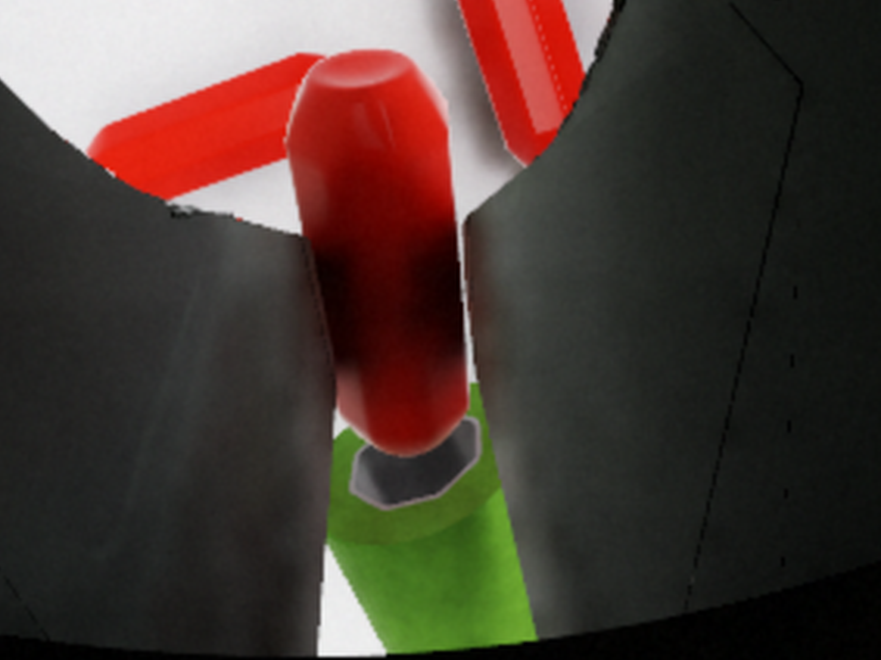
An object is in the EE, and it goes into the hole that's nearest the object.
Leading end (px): (408, 426)
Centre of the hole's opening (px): (415, 455)
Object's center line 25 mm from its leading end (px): (388, 278)
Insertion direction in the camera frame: [0.35, 0.84, 0.41]
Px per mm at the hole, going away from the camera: 4.3
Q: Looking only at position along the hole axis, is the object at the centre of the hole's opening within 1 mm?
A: No
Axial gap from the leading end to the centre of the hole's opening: 7.6 mm
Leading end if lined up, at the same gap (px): (396, 414)
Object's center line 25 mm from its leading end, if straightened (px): (337, 272)
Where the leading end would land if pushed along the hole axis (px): (428, 467)
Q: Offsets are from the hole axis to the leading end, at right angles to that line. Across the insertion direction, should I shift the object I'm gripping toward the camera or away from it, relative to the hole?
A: I should shift it away from the camera.
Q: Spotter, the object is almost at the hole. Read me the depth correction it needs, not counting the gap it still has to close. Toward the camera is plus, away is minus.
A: -3.8 mm
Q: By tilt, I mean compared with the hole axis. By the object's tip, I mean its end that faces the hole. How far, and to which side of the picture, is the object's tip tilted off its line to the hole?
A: 12° to the left
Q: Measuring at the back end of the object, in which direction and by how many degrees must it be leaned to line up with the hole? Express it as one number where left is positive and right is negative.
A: +12°
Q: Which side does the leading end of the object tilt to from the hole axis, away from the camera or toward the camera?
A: Away
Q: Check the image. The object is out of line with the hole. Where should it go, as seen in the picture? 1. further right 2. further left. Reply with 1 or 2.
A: 2
